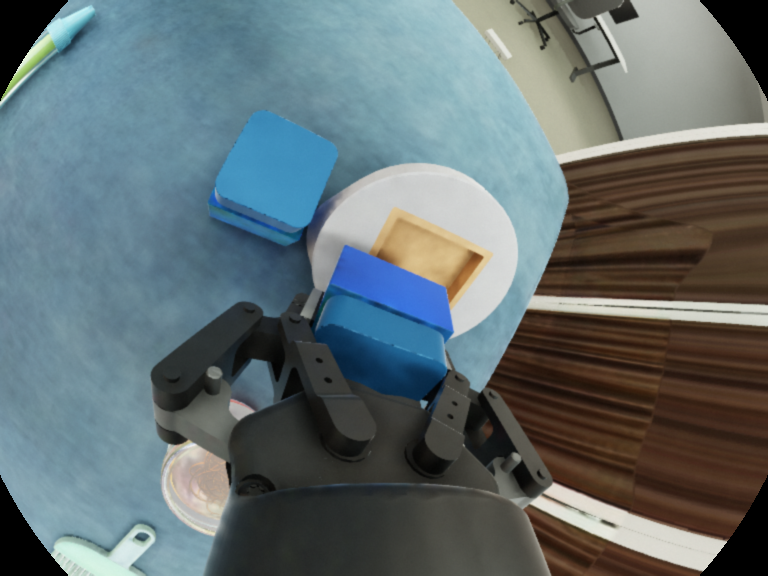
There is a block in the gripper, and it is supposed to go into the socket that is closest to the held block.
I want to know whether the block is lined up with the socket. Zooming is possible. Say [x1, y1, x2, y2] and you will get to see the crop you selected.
[220, 100, 590, 470]
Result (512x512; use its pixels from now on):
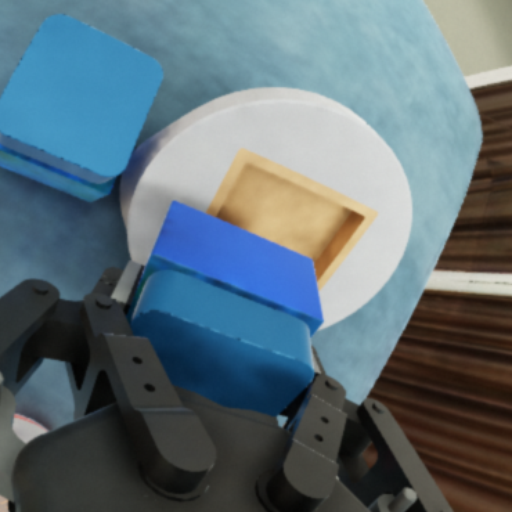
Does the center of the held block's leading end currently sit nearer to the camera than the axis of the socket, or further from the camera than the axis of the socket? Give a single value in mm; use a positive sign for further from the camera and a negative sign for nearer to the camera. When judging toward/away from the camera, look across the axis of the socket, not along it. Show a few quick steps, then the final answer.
Leading end at (214, 285), socket at (275, 244)
Gap along the axis ≈ 20.7 mm
Pushed straight in, it lands at (214, 257)
Its miss has a component of 4.5 px further from the camera
Scale that way ≈ 1.71 px/mm
Offset = 4.5 / 1.71 = 2.6 mm
Answer: 2.6
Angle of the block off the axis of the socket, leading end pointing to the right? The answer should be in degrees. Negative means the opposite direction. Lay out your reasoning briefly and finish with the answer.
Leading end at (214, 285)
50 mm back along its center line: (202, 376)
If it were straight, that would be at (217, 380)
The difference has a component of 13.8 px to the left
At about 2.89 px/mm, that's 13.8 / 2.89 = 4.8 mm
Its tail end leans asin(4.8 / 50) = 6° that way, so its leading end points to the right
Answer: 6
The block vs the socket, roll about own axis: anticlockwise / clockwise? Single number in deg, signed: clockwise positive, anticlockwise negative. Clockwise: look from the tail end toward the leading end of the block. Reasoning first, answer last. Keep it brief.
Across its leading end, its midline runs from (147, 259) to (278, 310)
Matched to the socket, that would run from (148, 258) to (277, 311)
So it's rolled about 1° anticlockwise
Answer: -1
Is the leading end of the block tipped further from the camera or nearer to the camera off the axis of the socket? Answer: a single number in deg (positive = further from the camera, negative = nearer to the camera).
4
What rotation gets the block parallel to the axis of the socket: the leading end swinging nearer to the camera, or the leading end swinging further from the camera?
Nearer
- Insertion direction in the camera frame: [-0.04, -0.61, 0.79]
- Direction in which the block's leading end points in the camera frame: [0.06, -0.57, 0.82]
